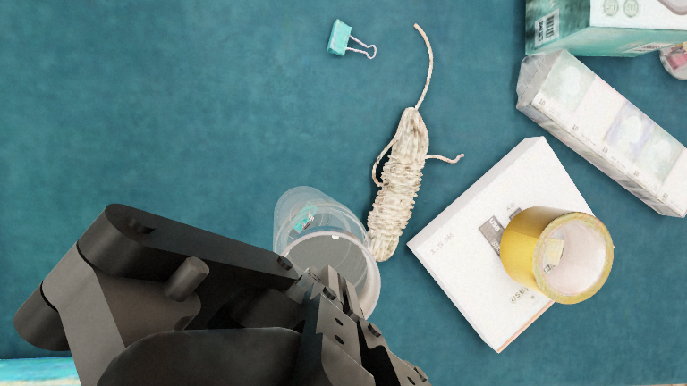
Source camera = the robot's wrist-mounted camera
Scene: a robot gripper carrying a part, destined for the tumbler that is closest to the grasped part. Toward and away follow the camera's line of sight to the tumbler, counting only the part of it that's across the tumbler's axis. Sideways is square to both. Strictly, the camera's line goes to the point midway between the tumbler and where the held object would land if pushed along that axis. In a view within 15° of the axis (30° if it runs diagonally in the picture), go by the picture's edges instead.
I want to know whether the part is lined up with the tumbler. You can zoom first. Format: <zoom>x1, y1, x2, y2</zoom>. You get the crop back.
<zoom>210, 190, 390, 370</zoom>
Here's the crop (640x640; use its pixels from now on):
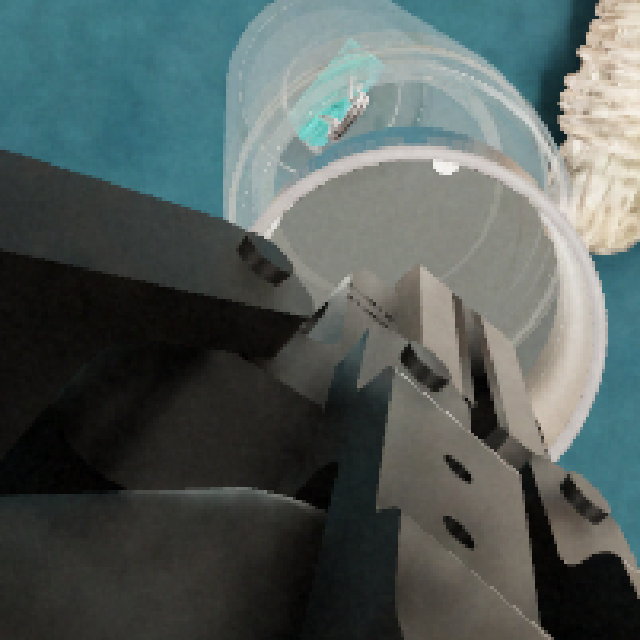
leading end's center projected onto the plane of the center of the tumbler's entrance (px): (378, 216)
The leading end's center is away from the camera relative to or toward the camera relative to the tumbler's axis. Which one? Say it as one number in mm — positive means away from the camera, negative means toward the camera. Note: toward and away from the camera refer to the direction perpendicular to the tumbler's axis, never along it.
-5.0
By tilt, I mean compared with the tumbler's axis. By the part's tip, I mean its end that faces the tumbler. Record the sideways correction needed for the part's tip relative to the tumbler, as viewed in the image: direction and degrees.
Left, 7°
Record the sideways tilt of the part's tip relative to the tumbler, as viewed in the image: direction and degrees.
Right, 7°
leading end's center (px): (411, 286)
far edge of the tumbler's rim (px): (475, 359)
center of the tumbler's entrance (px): (410, 230)
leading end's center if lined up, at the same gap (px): (449, 303)
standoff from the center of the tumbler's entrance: 42.2 mm
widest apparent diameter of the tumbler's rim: 306 px
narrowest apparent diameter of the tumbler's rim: 290 px
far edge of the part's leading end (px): (481, 427)
